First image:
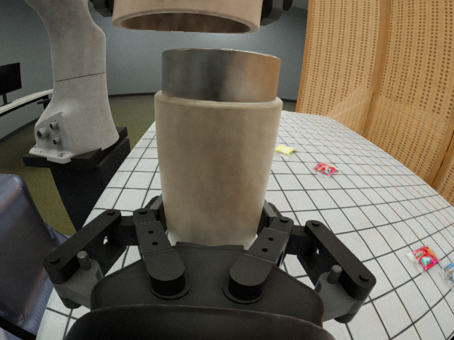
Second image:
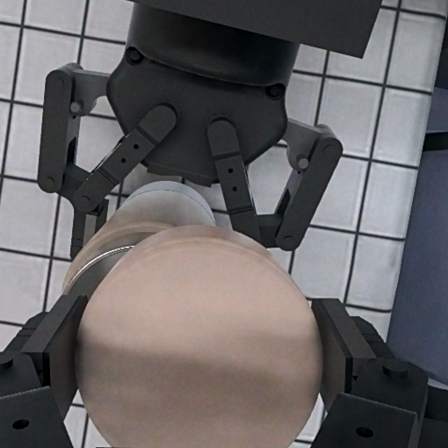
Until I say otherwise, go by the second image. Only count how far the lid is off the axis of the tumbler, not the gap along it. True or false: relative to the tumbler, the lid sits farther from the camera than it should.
False
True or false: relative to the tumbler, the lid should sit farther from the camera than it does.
True
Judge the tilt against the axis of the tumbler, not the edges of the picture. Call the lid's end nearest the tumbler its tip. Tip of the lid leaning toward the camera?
No
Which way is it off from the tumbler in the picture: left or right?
Right
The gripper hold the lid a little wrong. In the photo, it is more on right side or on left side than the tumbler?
Right side
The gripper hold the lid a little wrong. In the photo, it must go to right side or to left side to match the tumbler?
Left side
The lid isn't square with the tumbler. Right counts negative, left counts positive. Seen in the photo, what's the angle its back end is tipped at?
1.7°
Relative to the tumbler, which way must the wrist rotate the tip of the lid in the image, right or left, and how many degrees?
Left, 1.7 degrees
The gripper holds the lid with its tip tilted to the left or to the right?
The tip is tilted to the right.
